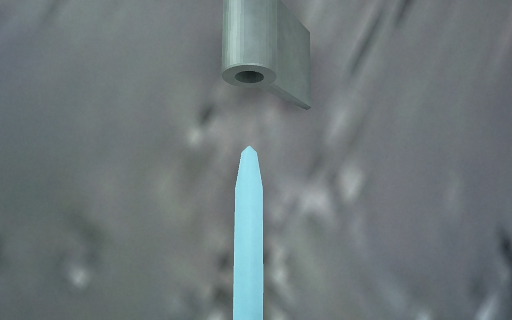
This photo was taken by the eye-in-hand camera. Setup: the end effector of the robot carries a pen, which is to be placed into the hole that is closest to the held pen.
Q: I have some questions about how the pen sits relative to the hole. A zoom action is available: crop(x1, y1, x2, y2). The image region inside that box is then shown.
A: crop(170, 30, 400, 260)
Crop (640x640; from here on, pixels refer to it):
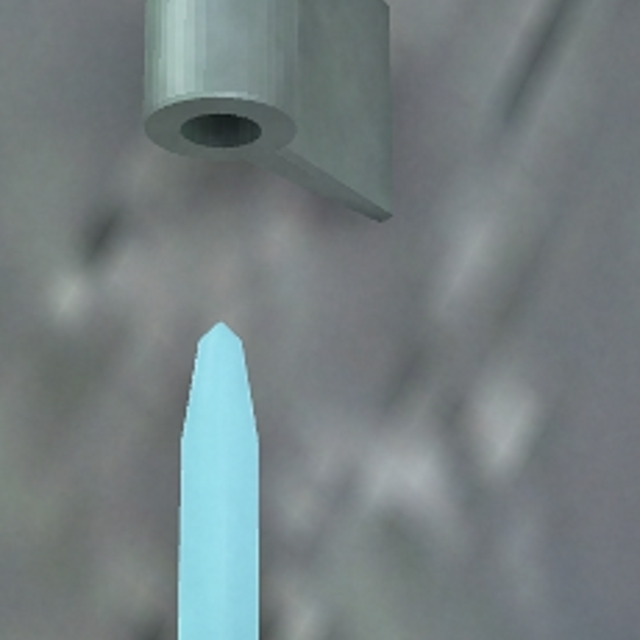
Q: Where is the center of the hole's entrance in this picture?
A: (220, 131)
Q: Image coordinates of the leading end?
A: (220, 320)
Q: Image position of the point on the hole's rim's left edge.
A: (179, 130)
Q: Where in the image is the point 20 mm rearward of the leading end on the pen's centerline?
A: (219, 509)
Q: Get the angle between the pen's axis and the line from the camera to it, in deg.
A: 83
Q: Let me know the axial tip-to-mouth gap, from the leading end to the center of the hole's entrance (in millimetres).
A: 19.8
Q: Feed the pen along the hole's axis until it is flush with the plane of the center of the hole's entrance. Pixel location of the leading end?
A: (222, 145)
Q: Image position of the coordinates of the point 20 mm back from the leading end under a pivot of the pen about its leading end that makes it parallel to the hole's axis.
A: (218, 510)
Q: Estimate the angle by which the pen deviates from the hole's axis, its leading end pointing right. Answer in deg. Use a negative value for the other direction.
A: 0
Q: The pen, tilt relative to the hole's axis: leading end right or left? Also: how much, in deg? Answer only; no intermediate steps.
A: 0°
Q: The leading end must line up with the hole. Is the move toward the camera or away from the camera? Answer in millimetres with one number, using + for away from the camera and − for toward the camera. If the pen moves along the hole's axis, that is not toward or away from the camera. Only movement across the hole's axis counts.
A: -3.6
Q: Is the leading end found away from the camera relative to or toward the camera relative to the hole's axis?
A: Away
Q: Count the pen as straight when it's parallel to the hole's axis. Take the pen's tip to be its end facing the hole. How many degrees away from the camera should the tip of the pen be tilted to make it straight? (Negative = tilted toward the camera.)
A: 5°
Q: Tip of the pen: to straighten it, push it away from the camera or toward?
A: Away
